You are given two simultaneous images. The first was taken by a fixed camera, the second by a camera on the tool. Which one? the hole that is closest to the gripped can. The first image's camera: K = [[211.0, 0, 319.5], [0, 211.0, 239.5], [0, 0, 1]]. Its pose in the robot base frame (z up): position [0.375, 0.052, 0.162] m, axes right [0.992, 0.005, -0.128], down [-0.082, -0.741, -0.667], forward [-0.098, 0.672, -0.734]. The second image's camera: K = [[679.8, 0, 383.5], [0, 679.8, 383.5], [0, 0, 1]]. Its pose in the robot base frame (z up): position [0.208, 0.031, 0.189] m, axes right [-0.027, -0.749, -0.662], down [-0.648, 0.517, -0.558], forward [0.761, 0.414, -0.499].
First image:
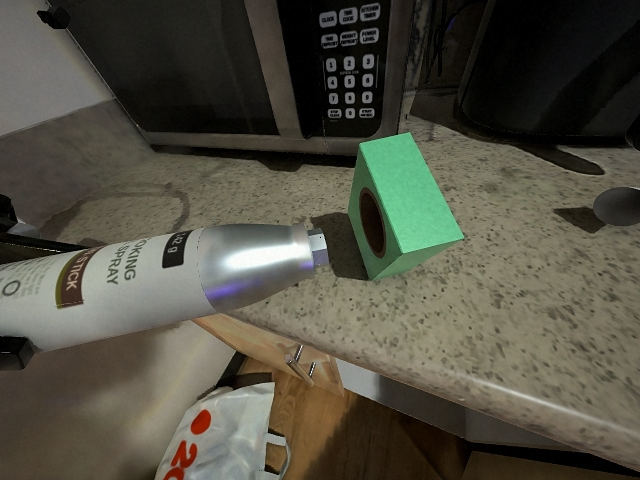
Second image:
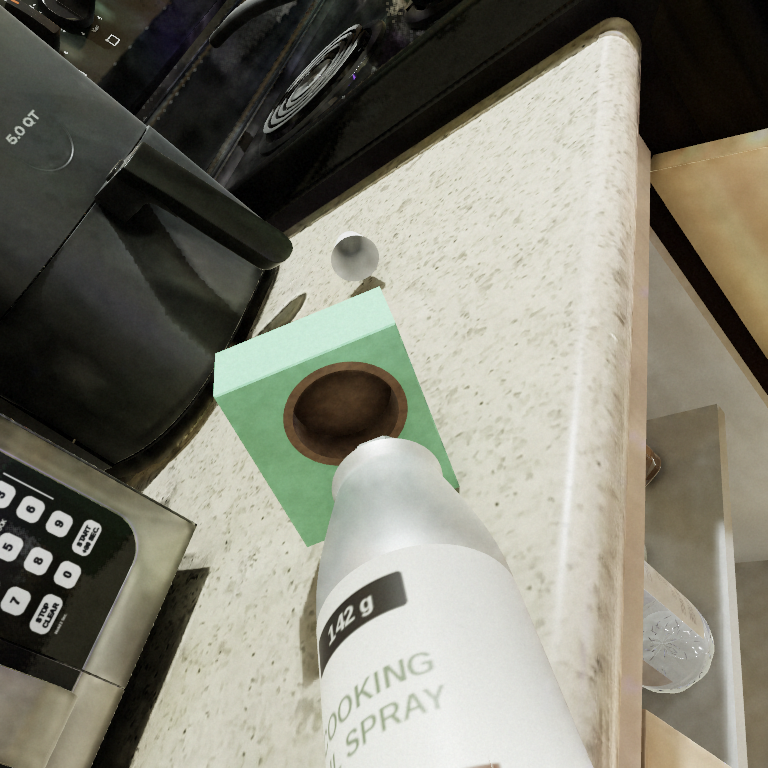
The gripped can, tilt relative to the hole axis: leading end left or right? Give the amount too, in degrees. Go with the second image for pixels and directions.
Right, 1.8°

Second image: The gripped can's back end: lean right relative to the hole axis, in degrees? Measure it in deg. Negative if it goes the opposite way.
-1.8

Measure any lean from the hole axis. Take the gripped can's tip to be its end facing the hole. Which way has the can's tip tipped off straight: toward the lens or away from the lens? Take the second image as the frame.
Away from the lens, by 3.3°.

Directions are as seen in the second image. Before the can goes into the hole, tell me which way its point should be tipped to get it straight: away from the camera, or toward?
Toward
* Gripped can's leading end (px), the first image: (324, 246)
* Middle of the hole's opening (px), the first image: (371, 223)
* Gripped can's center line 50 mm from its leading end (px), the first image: (246, 262)
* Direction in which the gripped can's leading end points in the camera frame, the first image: [0.98, -0.19, 0.09]
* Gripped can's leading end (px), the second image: (382, 466)
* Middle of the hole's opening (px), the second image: (346, 416)
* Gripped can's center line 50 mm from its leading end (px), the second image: (408, 574)
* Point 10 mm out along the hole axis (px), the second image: (350, 431)
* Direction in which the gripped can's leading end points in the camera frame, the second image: [-0.14, -0.49, 0.86]
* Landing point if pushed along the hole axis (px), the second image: (366, 410)
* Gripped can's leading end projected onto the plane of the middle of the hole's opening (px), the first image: (374, 234)
